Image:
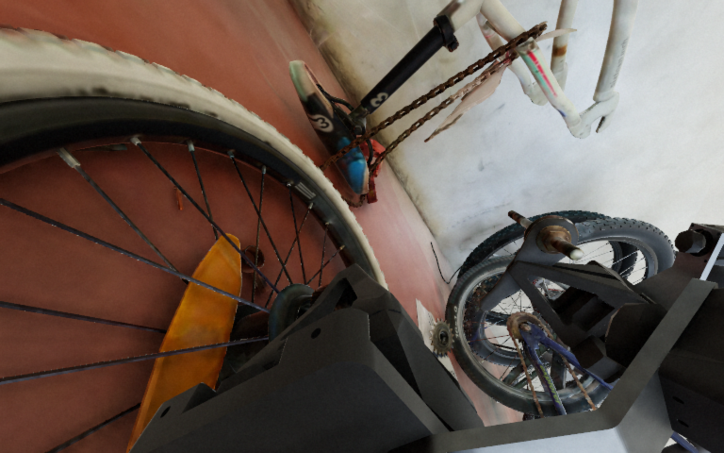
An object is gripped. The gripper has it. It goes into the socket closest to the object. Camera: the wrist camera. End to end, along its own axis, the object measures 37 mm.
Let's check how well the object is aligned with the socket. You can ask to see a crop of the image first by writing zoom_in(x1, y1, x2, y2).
zoom_in(220, 240, 390, 410)
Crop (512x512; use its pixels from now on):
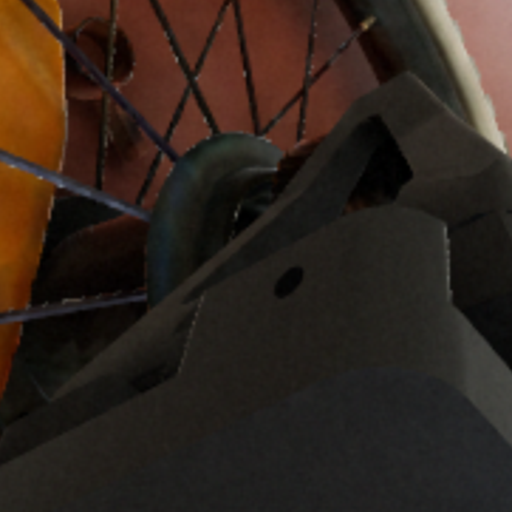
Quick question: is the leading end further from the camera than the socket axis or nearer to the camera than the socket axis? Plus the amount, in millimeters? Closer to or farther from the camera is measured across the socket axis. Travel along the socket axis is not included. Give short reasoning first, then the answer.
Leading end at (307, 197), socket at (291, 259)
Gap along the axis ≈ 3.8 mm
Pushed straight in, it lands at (293, 202)
Its miss has a component of 15.4 px further from the camera
Scale that way ≈ 2.95 px/mm
Offset = 15.4 / 2.95 = 5.2 mm
So: 5.2 mm further
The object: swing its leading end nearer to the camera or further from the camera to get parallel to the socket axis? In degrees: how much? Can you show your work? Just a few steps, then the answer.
If it were straight, the object would be seen about 54° from end-on
It's seen about 45° from end-on
Its tail end leans 54 - 45 = 9° nearer to the camera, so its leading end points further from the camera
So: 9 degrees nearer
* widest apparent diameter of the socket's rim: 176 px
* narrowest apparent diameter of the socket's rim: 105 px
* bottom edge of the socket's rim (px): (311, 347)
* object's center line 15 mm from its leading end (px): (358, 184)
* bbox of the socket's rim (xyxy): [234, 176, 340, 351]
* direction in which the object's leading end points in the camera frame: [-0.79, 0.34, 0.52]
